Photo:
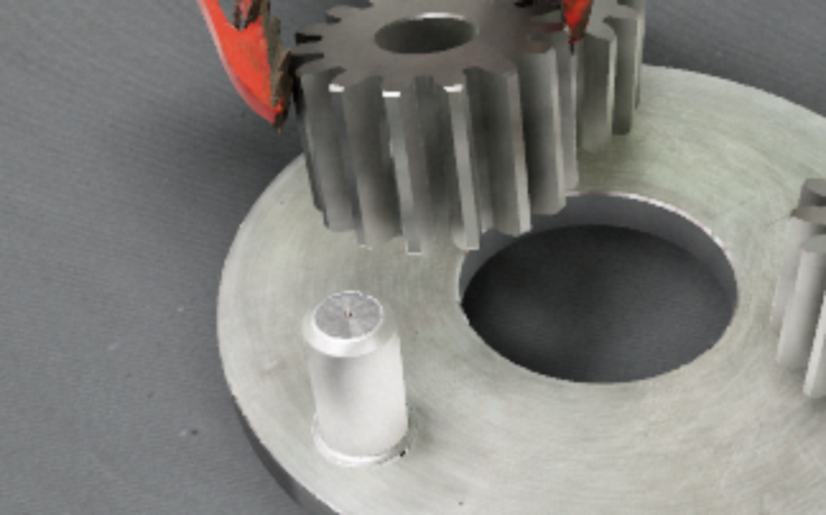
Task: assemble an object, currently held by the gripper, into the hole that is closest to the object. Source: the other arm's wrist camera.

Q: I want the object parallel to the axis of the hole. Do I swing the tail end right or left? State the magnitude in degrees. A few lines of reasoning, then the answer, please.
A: Bottom at x=446, y=189
20 mm back along its center line: x=430, y=67
If it were straight, that would be at x=439, y=80
The difference has a component of 10.2 px left
At about 6.62 px/mm, that's 10.2 / 6.62 = 1.5 mm
Its tail end leans asin(1.5 / 20) = 4° that way, so its bottom points right
So: Right, 4°
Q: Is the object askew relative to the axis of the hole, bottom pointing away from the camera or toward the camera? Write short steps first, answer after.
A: If it were straight, the object would be seen about 52° from end-on
It's seen about 64° from end-on
Its tail end leans 64 - 52 = 12° away from the camera, so its bottom points toward the camera
So: Toward
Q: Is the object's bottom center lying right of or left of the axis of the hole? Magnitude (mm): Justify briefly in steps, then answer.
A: Bottom at x=446, y=189, hole at x=597, y=281
Gap along the axis ≈ 27.2 mm
Pushed straight in, it lands at x=453, y=314
Its miss has a component of 144.2 px left
Scale that way ≈ 5.56 px/mm
Offset = 144.2 / 5.56 = 25.9 mm
So: Left, 25.9 mm
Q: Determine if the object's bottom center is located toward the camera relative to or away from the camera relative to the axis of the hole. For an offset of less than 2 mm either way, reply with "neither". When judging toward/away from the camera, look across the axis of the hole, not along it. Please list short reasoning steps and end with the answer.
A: Bottom at x=446, y=189, hole at x=597, y=281
Gap along the axis ≈ 27.2 mm
Pushed straight in, it lands at x=453, y=314
Its miss has a component of 33.2 px toward the camera
Scale that way ≈ 3.81 px/mm
Offset = 33.2 / 3.81 = 8.7 mm
So: Toward
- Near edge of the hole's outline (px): x=602, y=382
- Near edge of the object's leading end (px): x=437, y=255
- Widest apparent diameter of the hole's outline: 279 px
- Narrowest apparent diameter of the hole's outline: 189 px
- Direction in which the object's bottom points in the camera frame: [0.07, 0.74, 0.67]
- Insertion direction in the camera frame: [-0.01, 0.59, 0.80]
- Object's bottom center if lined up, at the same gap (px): x=604, y=156
